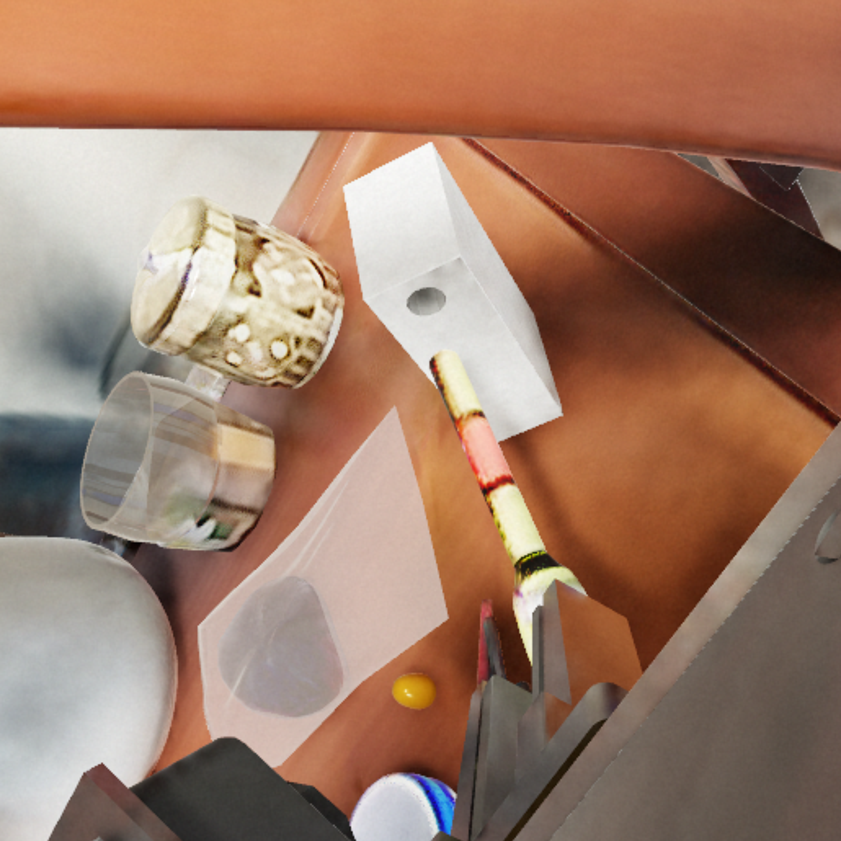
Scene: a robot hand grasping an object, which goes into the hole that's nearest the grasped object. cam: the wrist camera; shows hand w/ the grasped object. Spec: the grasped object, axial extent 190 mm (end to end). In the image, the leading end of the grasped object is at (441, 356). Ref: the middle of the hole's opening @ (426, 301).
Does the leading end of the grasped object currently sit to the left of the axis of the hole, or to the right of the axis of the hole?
Right
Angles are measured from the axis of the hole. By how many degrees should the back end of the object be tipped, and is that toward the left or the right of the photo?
8°, toward the left.
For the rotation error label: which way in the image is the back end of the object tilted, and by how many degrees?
Right, 8°
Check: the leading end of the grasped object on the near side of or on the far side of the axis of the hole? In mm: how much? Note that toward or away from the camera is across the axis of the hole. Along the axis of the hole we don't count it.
4 mm to the near side
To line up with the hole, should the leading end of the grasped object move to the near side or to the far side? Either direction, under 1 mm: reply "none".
Far side
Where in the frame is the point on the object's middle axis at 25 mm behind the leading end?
(479, 443)
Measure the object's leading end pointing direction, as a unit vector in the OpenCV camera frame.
[-0.35, -0.80, 0.48]
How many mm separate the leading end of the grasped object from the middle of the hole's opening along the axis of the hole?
20 mm
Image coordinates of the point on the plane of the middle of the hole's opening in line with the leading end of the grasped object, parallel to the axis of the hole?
(426, 290)
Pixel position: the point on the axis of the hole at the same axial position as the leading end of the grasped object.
(441, 367)
